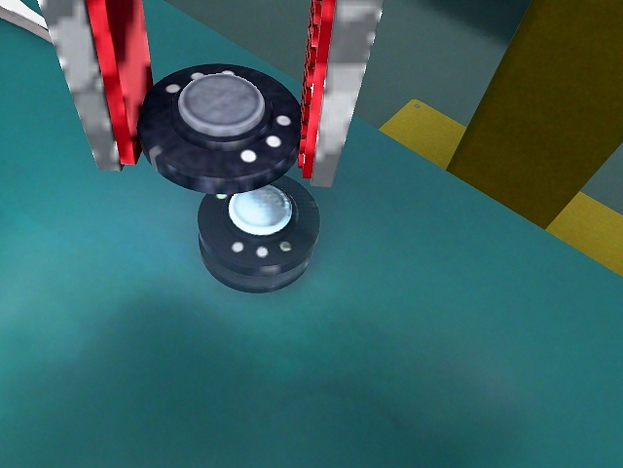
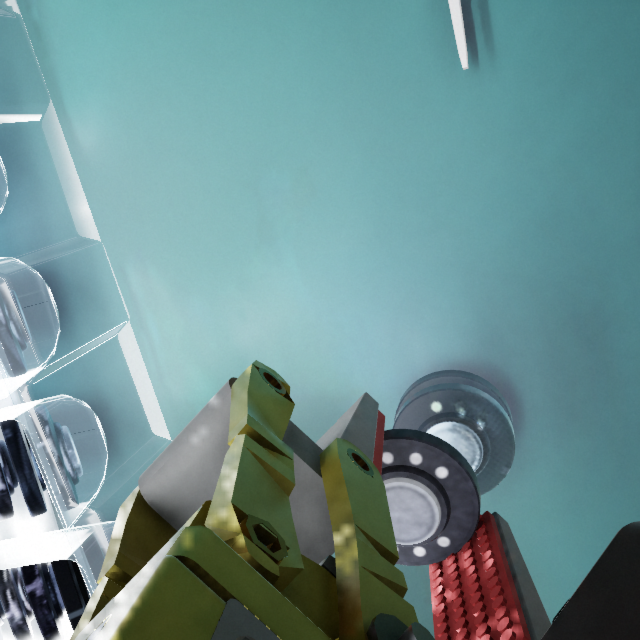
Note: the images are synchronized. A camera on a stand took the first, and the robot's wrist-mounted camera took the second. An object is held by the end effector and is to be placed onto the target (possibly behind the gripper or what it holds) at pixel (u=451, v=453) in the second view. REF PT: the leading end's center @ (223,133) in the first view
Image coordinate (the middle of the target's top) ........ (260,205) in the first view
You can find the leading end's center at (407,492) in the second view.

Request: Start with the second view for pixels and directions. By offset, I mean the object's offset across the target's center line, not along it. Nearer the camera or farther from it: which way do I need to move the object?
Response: Farther from it.
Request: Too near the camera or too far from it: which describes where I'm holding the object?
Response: Too near the camera.
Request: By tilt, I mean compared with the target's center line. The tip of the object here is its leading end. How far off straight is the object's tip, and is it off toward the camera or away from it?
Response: 1.7°, toward the camera
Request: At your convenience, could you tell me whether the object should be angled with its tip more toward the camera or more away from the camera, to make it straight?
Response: Away
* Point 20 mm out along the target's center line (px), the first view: (263,155)
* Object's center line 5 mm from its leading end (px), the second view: (404,503)
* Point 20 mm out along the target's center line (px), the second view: (447,487)
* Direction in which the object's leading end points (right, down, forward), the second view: [0.23, -0.31, 0.92]
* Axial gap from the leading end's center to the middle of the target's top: 30.1 mm
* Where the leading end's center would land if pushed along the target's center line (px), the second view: (418,440)
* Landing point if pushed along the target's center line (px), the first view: (227,213)
